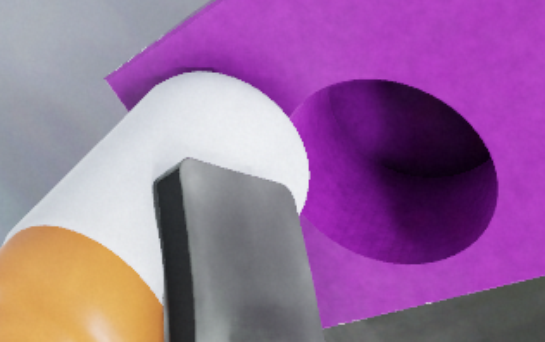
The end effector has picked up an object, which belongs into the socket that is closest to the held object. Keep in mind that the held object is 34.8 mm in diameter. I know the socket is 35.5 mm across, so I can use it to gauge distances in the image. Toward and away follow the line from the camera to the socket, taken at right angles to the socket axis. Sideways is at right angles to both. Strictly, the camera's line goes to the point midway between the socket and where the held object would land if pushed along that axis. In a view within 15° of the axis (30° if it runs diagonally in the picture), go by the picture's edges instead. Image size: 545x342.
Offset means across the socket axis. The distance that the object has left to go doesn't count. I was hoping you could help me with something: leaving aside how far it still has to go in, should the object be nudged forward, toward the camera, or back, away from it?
forward

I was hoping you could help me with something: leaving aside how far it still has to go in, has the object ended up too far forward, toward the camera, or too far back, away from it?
back
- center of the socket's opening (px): (380, 175)
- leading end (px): (223, 151)
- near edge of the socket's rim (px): (440, 99)
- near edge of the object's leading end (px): (260, 86)
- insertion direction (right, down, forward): [0.50, -0.39, 0.77]
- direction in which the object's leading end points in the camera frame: [0.49, -0.39, 0.78]
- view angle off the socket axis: 35°
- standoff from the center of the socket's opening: 0.0017 m
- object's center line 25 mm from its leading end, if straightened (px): (157, 228)
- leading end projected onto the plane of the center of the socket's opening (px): (226, 147)
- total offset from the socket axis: 0.0282 m
